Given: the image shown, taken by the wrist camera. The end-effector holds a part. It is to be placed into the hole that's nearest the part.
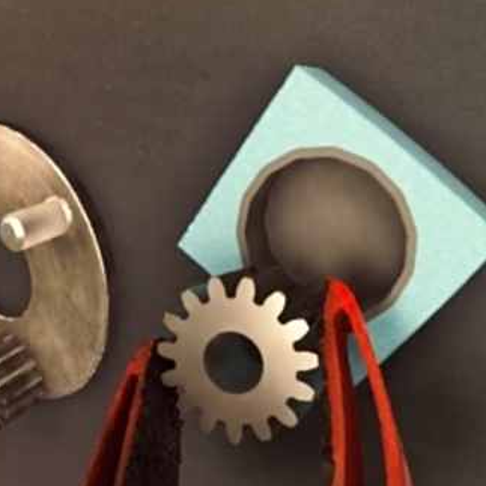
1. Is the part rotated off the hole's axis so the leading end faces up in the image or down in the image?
down
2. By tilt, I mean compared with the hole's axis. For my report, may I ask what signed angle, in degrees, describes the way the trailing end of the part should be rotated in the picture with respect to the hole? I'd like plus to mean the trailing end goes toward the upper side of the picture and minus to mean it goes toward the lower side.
-13.1°
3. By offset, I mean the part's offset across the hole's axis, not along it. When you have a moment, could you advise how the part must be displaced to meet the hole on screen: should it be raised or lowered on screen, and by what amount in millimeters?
Raised, 29.3 mm
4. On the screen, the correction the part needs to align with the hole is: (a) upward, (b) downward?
(a) upward
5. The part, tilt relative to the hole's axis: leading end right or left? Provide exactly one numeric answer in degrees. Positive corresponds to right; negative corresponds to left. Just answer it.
-1.9
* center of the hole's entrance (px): (322, 241)
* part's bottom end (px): (266, 339)
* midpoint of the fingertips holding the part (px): (239, 311)
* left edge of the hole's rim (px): (244, 229)
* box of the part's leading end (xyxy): [199, 265, 339, 409]
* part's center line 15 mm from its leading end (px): (247, 352)
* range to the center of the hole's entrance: 13.9 cm
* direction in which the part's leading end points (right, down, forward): [0.44, -0.11, 0.89]
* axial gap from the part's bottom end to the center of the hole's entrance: 6.3 mm
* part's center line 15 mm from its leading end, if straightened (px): (244, 364)
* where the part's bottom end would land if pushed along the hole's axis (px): (274, 330)
